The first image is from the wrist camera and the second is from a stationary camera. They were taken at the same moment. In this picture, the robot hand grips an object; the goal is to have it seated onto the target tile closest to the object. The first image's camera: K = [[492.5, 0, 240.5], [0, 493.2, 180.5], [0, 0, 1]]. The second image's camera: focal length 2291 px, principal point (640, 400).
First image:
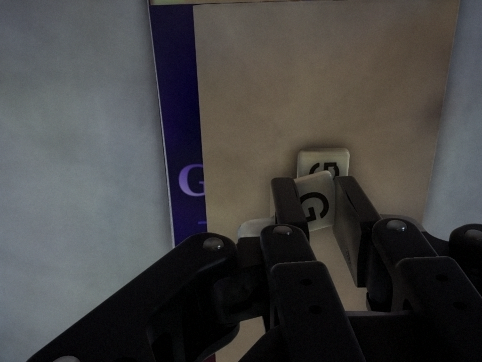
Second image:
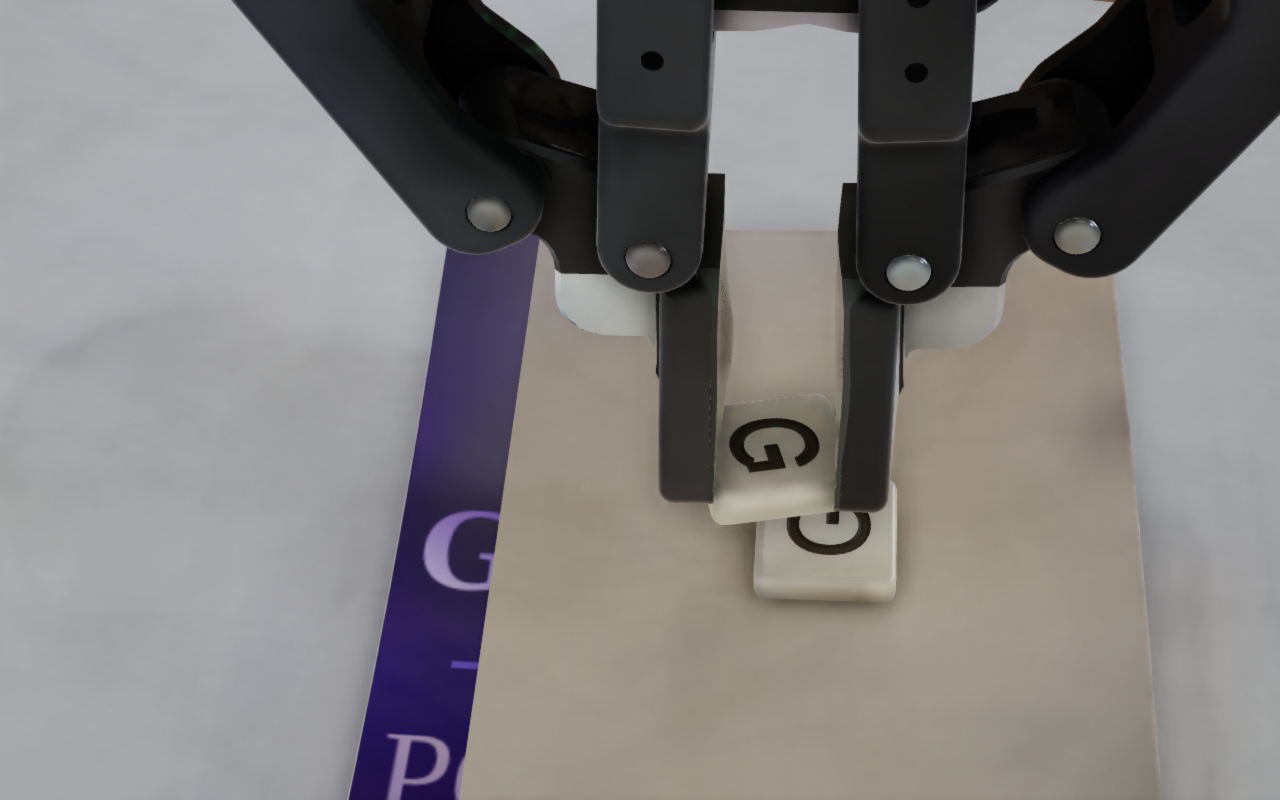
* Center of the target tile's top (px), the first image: (323, 175)
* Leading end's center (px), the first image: (308, 200)
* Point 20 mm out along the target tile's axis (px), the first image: (332, 201)
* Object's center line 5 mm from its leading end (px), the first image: (311, 205)
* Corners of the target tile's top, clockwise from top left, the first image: (299, 152), (350, 151), (346, 197), (297, 198)
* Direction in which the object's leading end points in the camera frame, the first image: [-0.03, -0.30, 0.95]
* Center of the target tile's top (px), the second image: (826, 527)
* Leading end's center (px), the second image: (771, 471)
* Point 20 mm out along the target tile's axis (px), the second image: (828, 431)
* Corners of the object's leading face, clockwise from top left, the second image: (686, 434), (825, 418), (860, 509), (714, 528)
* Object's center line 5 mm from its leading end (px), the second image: (772, 442)
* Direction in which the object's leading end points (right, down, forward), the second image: [0.01, 0.79, 0.62]
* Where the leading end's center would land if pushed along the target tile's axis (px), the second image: (771, 540)
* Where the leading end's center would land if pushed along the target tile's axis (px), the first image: (303, 182)
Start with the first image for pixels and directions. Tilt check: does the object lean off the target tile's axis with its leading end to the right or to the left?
Left
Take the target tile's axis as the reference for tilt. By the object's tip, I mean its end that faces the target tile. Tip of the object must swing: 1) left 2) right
2
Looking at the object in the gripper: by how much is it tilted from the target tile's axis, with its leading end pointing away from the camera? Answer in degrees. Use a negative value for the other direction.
9
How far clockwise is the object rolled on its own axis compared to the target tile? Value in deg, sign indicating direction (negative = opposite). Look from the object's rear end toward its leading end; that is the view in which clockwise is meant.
-15
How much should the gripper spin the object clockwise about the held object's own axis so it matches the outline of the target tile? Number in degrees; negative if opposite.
15
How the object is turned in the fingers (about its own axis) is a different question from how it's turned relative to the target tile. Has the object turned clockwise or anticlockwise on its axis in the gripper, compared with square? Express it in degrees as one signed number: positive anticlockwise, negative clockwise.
14
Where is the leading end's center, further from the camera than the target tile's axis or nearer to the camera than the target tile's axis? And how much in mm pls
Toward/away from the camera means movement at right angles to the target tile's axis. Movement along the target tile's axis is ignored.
0 mm
